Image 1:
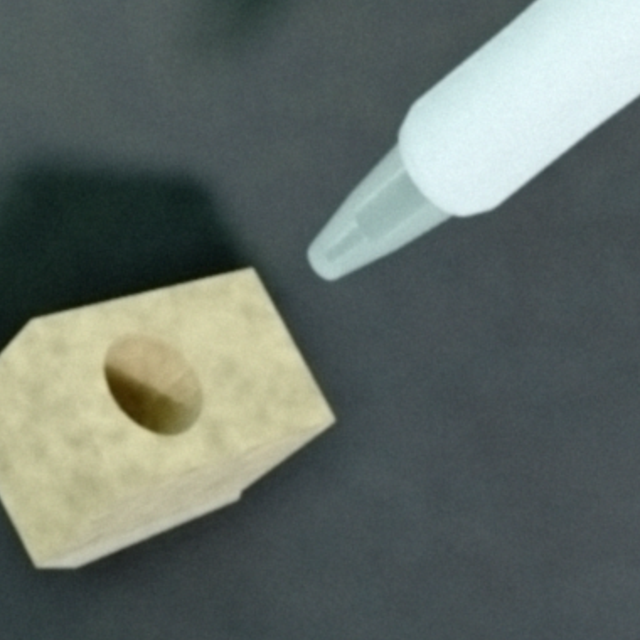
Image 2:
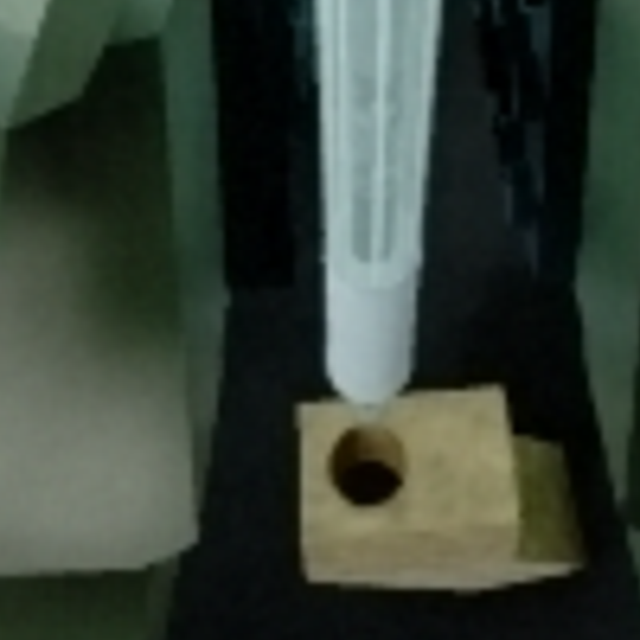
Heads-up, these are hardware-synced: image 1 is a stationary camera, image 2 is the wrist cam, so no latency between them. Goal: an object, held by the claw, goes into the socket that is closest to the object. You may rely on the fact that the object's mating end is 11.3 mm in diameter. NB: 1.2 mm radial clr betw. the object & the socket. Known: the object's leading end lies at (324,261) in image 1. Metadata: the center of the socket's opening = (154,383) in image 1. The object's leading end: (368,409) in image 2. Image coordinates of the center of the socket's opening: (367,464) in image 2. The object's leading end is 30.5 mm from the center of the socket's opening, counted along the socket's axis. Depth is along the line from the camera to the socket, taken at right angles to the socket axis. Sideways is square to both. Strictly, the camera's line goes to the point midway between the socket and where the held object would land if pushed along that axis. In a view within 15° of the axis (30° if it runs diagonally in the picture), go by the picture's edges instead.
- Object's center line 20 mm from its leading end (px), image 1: (464,147)
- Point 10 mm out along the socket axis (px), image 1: (200,341)
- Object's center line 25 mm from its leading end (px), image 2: (370,343)
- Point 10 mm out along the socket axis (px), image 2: (367,442)
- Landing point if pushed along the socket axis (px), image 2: (370,479)
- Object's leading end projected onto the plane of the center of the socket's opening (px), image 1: (165,401)

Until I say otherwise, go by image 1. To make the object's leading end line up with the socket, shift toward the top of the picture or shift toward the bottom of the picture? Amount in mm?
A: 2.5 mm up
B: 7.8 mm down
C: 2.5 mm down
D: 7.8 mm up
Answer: A

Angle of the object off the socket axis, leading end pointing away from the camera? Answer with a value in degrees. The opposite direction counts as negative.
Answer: 0

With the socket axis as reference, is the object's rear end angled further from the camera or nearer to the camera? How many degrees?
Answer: 0°

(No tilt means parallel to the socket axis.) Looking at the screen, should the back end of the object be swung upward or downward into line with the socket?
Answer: upward

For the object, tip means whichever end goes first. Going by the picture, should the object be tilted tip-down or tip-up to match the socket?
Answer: tip-down

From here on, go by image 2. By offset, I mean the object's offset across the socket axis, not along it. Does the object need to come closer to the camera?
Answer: No.

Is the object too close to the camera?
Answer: Yes.
